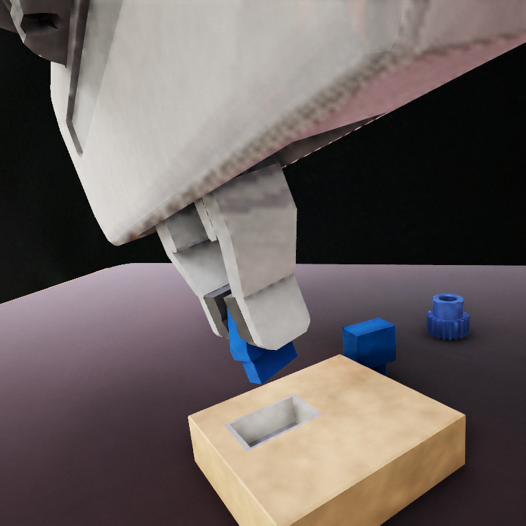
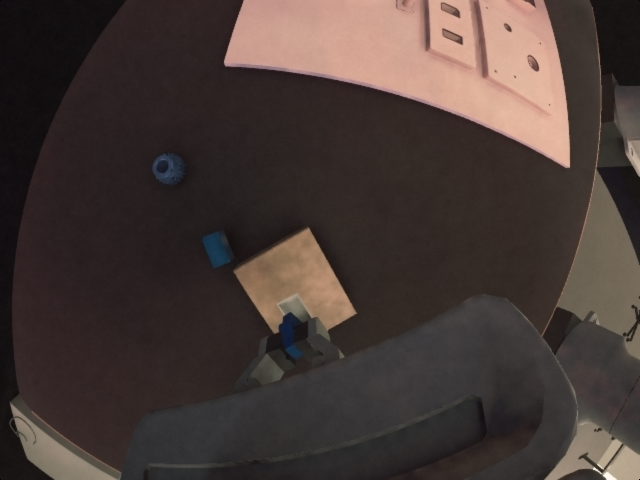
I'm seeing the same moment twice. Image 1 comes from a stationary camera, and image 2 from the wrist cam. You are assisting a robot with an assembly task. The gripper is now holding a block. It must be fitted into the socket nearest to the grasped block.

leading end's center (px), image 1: [274, 368]
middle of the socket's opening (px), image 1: [273, 419]
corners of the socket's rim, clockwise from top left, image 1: [229, 424], [292, 396], [317, 414], [250, 447]
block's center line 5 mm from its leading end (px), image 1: [269, 355]
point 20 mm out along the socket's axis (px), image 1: [267, 365]
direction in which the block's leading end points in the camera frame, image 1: [0.36, 0.92, 0.13]
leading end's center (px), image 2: [296, 322]
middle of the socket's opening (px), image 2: [297, 315]
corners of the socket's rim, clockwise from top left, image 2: [278, 305], [297, 294], [315, 324], [297, 334]
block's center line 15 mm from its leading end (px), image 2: [295, 338]
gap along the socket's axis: 17.4 mm
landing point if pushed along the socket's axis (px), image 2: [294, 312]
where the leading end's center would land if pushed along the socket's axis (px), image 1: [279, 415]
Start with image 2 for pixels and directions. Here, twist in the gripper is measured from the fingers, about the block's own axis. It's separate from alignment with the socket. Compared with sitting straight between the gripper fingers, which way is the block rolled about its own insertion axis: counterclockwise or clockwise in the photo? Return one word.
counterclockwise
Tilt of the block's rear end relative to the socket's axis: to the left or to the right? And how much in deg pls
7° left
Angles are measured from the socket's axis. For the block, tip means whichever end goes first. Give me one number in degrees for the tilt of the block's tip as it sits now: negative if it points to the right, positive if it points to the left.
-7°
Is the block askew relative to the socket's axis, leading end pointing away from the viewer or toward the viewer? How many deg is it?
14° toward
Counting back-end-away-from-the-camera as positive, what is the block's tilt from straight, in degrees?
14 degrees
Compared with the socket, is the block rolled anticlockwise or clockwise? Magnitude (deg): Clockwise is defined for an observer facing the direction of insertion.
12° anticlockwise
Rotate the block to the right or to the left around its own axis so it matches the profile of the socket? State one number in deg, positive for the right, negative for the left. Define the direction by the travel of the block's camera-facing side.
12
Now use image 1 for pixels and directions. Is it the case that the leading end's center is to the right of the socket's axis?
yes
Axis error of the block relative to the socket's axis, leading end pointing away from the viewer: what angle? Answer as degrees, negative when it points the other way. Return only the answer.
-5
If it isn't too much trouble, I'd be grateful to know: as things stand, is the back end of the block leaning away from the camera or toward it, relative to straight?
Away
